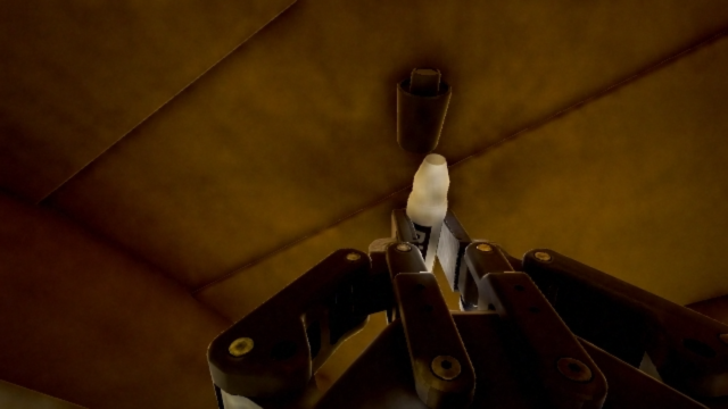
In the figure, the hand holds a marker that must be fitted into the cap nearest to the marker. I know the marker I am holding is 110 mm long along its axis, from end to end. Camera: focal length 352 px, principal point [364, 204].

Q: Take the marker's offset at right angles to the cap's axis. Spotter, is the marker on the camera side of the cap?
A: Yes
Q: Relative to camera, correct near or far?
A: Far
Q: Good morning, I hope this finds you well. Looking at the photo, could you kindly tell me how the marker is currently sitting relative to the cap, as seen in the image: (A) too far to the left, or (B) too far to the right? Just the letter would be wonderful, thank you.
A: B
